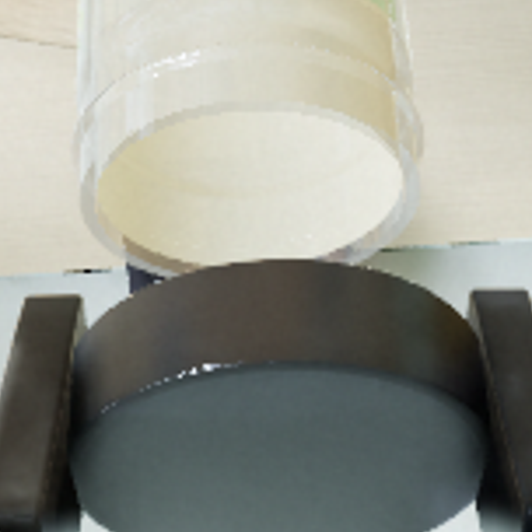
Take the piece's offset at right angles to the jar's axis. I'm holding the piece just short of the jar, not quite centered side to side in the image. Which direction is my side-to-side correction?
Leftward.

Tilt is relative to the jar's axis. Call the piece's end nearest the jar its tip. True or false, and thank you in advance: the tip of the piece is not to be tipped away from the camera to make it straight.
True

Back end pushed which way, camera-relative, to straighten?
Away from the camera.

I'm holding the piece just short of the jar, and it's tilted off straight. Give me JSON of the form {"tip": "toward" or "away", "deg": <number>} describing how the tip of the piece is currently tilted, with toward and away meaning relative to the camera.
{"tip": "away", "deg": 7.9}
